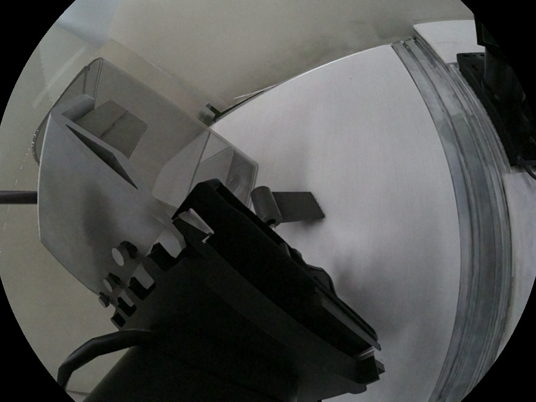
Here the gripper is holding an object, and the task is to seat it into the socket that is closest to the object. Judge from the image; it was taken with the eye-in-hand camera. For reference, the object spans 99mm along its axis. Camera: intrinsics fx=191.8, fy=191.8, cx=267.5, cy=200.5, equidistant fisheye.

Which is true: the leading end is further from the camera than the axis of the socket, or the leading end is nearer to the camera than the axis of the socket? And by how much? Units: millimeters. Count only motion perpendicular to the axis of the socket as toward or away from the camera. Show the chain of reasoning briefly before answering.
Leading end at [271, 224], socket at [270, 222]
Gap along the axis ≈ 8.1 mm
Pushed straight in, it lands at [269, 218]
Its miss has a component of 4.3 px nearer to the camera
Scale that way ≈ 0.56 px/mm
Offset = 4.3 / 0.56 = 7.7 mm
=> Nearer, 7.7 mm

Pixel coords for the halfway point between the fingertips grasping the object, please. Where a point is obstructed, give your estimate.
[298, 280]

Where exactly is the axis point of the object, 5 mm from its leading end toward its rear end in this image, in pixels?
[273, 228]

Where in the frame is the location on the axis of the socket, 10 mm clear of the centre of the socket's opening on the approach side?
[273, 230]

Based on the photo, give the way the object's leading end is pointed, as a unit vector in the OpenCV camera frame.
[-0.26, -0.62, 0.74]

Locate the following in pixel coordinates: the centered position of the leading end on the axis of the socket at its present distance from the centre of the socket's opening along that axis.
[273, 228]

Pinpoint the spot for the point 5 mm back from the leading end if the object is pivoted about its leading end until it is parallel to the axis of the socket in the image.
[273, 228]
